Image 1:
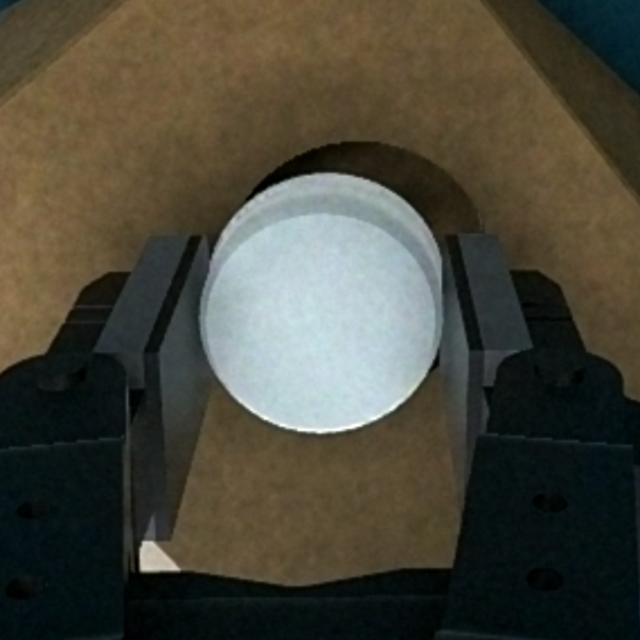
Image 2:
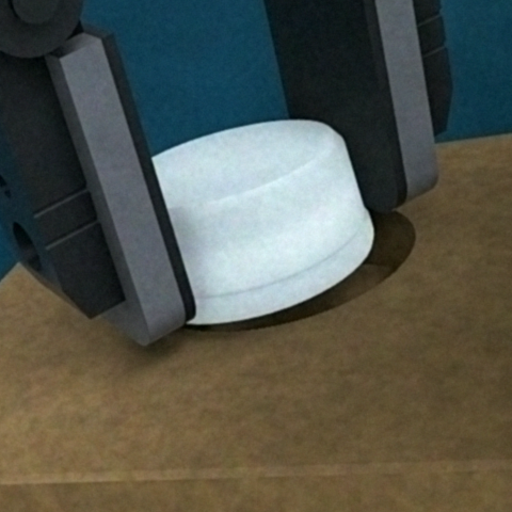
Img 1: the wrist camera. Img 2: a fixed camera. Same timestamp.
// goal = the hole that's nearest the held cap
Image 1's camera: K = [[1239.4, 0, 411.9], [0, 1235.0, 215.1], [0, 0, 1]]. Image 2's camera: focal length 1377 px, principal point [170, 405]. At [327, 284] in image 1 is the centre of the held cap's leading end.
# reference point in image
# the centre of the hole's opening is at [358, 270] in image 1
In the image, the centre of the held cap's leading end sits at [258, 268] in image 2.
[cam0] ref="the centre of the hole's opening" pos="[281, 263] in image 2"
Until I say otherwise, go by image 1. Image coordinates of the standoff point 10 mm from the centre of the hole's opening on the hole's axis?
[359, 293]

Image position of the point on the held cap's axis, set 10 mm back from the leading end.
[325, 307]

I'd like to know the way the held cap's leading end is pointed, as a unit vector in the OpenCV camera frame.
[-0.04, -0.25, 0.97]

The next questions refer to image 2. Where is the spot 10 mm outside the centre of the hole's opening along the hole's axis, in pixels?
[262, 194]

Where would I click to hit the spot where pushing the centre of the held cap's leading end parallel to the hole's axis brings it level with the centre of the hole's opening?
[261, 278]

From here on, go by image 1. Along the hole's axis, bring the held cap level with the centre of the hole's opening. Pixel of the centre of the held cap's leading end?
[327, 280]

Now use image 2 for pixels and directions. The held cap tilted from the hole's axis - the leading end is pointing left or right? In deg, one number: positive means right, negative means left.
1.2

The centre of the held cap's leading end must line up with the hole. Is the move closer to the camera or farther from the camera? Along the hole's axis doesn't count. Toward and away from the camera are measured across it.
farther

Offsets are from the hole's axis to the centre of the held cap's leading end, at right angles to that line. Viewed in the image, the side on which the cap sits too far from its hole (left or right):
Left

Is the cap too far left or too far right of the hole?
left

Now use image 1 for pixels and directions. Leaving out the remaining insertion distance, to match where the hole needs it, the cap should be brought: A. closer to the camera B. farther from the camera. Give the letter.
A
